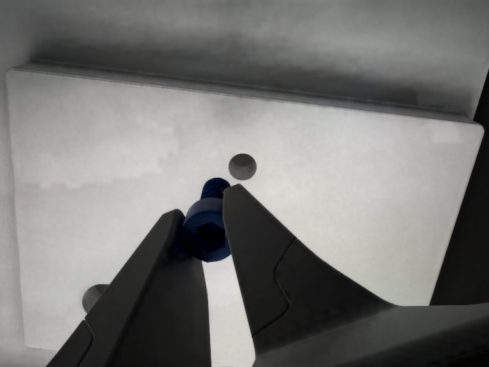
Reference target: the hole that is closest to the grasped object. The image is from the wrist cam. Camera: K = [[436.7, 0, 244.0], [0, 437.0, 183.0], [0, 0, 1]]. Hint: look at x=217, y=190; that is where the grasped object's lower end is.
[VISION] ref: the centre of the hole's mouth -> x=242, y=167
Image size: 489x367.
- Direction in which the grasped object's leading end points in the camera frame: [0.00, -0.34, 0.94]
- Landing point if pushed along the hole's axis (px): x=221, y=165

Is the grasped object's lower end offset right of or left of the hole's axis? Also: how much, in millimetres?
7 mm left

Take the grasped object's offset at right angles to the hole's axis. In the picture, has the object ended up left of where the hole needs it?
Yes

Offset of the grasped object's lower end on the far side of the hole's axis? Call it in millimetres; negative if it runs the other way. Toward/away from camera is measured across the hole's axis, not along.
0
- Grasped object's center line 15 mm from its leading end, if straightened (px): x=214, y=212
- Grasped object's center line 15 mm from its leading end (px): x=213, y=212
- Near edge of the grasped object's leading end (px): x=218, y=176
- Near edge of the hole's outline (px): x=243, y=153

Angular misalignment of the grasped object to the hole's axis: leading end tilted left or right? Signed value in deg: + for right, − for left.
0
